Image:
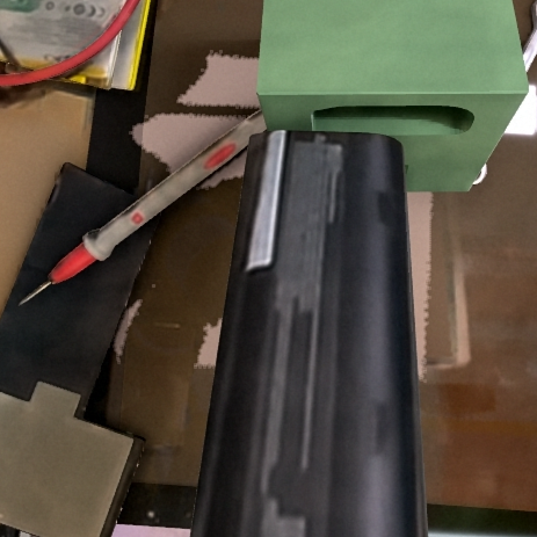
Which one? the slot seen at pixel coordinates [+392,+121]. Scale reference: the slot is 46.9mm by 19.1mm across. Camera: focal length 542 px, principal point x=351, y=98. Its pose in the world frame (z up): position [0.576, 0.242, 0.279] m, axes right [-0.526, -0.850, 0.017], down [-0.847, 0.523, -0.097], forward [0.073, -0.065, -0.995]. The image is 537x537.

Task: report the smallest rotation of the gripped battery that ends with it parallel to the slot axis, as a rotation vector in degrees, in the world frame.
[-4, -8, 1]
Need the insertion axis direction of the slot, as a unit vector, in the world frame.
[0.79, -0.48, -0.39]
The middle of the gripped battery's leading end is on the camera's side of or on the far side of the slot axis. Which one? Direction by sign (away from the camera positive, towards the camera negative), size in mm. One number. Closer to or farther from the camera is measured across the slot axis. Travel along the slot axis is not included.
9
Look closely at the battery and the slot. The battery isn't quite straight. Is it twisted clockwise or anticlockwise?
clockwise
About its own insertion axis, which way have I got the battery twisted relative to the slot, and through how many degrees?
Clockwise, through 2 degrees.
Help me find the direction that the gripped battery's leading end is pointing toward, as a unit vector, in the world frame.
[0.71, -0.46, -0.54]
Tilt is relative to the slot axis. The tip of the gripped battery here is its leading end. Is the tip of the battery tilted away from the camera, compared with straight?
Yes
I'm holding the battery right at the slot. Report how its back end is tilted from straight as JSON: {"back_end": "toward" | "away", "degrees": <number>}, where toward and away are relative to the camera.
{"back_end": "toward", "degrees": 9}
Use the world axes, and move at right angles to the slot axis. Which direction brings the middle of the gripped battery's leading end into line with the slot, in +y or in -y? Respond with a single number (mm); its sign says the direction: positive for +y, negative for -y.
-18
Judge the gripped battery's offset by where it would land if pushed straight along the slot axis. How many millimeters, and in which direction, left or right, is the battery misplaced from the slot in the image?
19 mm, left
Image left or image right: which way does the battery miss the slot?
Image left
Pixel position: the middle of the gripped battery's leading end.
x=328, y=146
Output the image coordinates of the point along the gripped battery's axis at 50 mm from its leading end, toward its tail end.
x=321, y=319
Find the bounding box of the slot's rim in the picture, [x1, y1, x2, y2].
[310, 105, 474, 135]
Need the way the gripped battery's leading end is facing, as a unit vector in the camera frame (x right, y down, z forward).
[0.01, -0.79, 0.62]
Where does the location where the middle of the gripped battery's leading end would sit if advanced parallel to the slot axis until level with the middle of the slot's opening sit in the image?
x=328, y=136
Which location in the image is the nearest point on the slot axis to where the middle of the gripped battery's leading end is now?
x=393, y=132
